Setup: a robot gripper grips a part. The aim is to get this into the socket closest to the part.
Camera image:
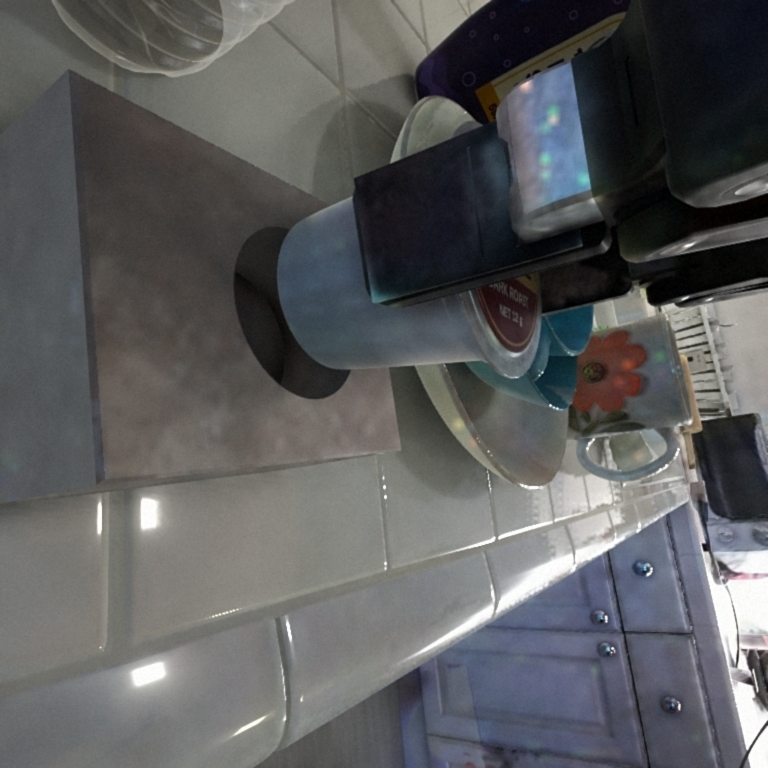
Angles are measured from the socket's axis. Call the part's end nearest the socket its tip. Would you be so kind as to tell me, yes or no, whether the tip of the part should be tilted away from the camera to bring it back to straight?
No
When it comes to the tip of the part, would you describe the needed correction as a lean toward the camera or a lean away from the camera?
Toward
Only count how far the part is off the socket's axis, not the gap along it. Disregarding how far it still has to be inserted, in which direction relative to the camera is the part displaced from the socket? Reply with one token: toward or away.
away
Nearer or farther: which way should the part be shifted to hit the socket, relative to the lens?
Nearer
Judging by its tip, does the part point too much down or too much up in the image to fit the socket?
up
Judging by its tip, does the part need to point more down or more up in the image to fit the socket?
down
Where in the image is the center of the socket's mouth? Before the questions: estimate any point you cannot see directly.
(302, 312)
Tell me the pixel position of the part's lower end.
(327, 295)
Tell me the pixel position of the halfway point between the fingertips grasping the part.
(422, 275)
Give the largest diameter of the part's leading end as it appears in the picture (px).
154
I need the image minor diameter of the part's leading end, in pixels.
91
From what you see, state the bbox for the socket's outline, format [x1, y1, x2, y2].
[233, 226, 355, 399]
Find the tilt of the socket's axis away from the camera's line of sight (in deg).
52.5
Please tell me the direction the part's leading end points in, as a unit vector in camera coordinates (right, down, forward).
[-0.83, 0.10, 0.54]
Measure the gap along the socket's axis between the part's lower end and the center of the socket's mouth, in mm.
2.1
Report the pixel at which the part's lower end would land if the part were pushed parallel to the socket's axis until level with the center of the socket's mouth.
(321, 297)
